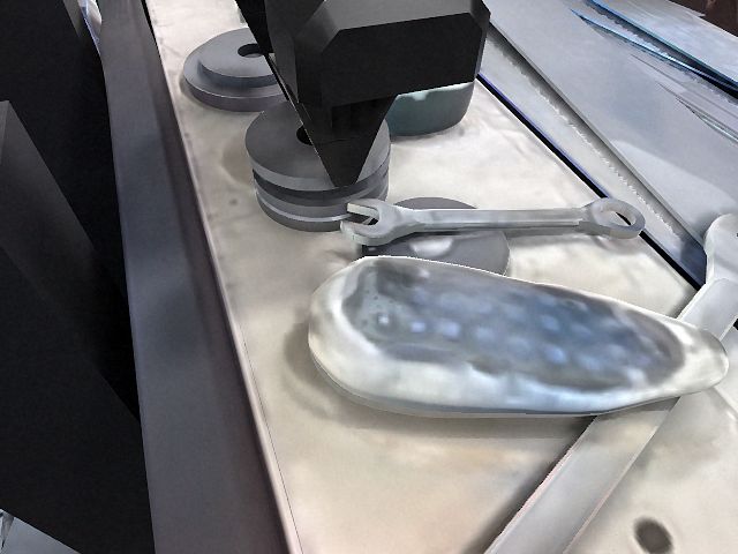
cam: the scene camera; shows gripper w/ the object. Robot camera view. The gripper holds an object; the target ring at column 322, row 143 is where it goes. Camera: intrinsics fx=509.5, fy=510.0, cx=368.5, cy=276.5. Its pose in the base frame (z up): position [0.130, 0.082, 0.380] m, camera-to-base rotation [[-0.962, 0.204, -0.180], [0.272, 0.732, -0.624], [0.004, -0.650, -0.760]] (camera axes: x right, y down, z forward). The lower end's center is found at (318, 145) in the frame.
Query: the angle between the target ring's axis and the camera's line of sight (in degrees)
55.3°
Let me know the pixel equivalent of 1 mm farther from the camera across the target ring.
1.1
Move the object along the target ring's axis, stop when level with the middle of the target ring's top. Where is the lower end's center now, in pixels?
(319, 150)
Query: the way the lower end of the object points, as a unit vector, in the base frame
[-0.01, 0.01, -1.00]
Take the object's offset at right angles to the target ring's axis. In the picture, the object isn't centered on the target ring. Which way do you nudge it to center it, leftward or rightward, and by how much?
Rightward, 1.9 mm
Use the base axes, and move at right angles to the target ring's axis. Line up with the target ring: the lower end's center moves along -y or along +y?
-y
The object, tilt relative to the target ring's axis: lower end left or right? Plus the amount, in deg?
Right, 0.9°
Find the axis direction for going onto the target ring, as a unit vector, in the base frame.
[0.00, 0.00, -1.00]
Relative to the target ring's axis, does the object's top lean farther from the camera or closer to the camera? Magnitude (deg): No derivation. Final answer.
Farther, 0.4°
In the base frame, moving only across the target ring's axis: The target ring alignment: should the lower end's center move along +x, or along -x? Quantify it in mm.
-x, 2.9 mm
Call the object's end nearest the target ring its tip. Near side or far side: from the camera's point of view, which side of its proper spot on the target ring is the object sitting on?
Near side
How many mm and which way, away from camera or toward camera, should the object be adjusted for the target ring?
6.0 mm away from the camera.
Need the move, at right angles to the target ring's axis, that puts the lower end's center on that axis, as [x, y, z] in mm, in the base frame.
[-2.9, -5.6, 0.0]
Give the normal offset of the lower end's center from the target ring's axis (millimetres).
6.3 mm
